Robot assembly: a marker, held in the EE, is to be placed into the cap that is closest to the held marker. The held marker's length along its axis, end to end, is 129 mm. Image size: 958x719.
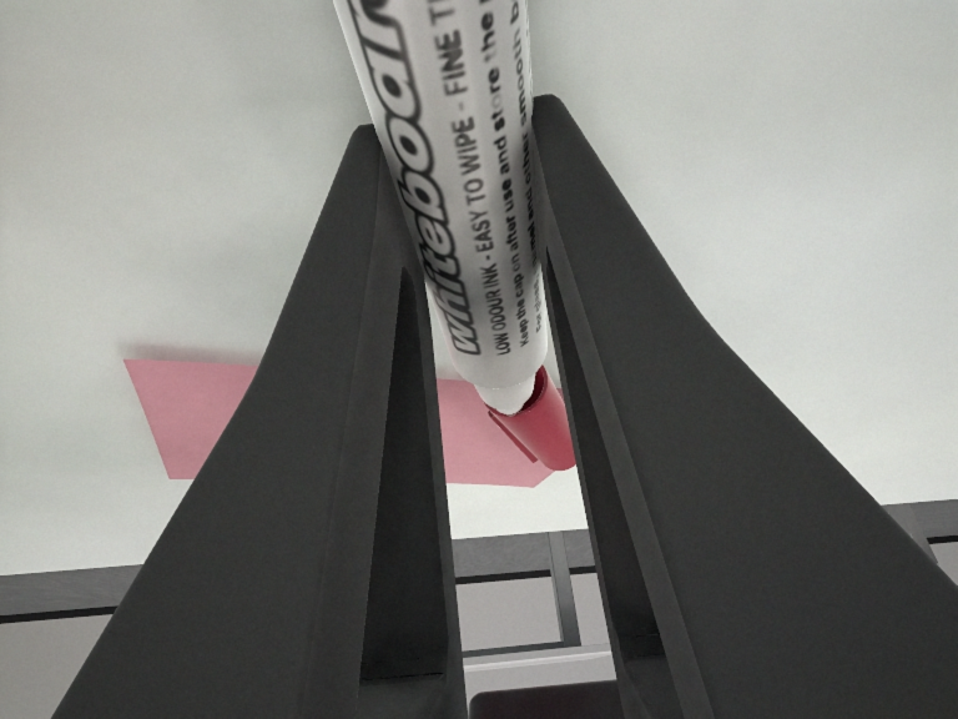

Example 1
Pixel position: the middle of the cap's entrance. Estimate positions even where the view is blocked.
x=513, y=383
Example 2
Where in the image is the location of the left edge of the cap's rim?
x=483, y=388
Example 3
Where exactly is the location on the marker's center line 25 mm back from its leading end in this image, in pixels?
x=498, y=347
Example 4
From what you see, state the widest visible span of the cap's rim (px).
62
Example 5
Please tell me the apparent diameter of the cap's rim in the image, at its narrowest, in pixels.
53
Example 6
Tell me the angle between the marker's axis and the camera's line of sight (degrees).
27
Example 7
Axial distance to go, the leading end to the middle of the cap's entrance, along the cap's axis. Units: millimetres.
4 mm
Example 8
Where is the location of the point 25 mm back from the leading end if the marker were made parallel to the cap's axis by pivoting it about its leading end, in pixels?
x=465, y=360
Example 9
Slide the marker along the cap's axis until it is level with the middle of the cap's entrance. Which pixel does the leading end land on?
x=518, y=422
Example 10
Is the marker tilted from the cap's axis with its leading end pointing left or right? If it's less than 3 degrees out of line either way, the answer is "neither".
left
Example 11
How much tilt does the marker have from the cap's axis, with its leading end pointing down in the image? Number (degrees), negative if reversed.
4
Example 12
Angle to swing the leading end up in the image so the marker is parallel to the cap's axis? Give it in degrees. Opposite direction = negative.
4
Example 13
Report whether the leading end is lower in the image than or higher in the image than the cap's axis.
lower
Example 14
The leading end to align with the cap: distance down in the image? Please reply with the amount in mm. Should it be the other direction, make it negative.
-9
